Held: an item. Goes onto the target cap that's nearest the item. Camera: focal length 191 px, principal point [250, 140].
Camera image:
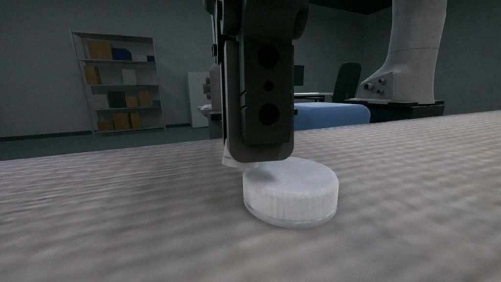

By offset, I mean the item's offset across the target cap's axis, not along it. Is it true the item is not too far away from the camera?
Yes
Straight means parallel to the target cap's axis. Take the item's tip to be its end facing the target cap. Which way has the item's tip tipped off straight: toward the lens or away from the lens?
Toward the lens, by 13°.
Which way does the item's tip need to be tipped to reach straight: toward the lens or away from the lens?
Away from the lens, by 13°.
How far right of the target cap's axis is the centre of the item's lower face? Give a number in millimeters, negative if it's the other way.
-19.6
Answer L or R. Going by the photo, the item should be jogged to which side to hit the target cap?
R
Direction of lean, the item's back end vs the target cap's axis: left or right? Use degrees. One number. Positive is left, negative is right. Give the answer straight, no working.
-6
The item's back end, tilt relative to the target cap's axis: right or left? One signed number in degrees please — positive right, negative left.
6
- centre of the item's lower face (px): [239, 164]
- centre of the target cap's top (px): [288, 170]
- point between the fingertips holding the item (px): [253, 135]
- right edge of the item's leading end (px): [258, 166]
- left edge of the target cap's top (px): [244, 169]
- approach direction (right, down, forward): [0.02, 0.97, 0.25]
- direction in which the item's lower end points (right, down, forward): [-0.11, 0.99, 0.04]
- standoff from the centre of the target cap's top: 4.7 mm
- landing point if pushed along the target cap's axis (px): [240, 175]
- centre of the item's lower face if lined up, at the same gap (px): [289, 159]
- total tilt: 14°
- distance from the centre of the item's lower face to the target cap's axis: 20.4 mm
